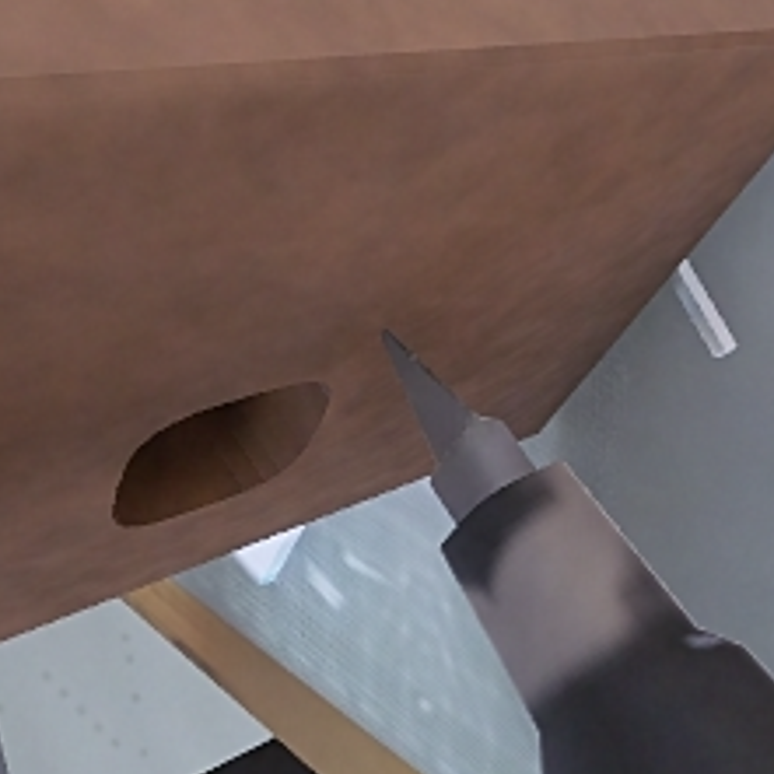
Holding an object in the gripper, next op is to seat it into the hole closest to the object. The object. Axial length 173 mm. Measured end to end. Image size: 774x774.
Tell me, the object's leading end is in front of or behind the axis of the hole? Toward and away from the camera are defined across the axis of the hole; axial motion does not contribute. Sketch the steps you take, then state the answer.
Leading end at (384, 332), hole at (224, 456)
Gap along the axis ≈ 1.1 mm
Pushed straight in, it lands at (376, 320)
Its miss has a component of 50.6 px toward the viewer
Scale that way ≈ 4.94 px/mm
Offset = 50.6 / 4.94 = 10.2 mm
Answer: in front
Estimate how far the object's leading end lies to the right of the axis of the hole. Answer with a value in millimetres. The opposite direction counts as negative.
15.2
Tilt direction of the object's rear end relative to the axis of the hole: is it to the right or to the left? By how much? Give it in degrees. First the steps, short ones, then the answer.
Leading end at (384, 332)
30 mm back along its center line: (603, 658)
If it were straight, that would be at (599, 660)
The difference has a component of 5.0 px to the right
At about 13.32 px/mm, that's 5.0 / 13.32 = 0.4 mm
Its rear end leans asin(0.4 / 30) = 1° that way, so its leading end points to the left
Answer: 1° right
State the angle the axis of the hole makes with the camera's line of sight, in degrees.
70
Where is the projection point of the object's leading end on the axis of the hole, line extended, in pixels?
(231, 467)
